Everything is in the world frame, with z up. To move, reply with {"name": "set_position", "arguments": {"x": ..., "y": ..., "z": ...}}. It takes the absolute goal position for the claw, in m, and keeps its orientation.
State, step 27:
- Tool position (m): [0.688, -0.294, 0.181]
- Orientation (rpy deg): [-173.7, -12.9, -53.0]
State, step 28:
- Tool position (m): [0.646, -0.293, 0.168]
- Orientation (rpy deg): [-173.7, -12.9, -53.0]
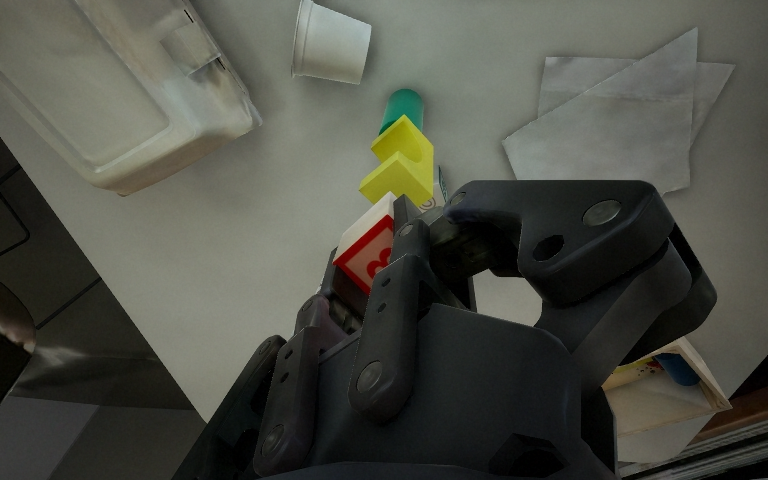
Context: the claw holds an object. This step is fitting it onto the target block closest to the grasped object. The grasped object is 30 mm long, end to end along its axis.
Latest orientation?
[-173.7, -12.9, -53.0]
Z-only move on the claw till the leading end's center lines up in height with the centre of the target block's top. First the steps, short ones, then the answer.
Now at [0.646, -0.293, 0.168]
Move by [0.000, 0.000, -0.039]
x: 0.646 + 0.000 = 0.646
y: -0.293 + 0.000 = -0.293
z: 0.168 - 0.039 = 0.129
=> {"name": "set_position", "arguments": {"x": 0.646, "y": -0.293, "z": 0.129}}
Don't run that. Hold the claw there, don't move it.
{"name": "set_position", "arguments": {"x": 0.646, "y": -0.293, "z": 0.168}}
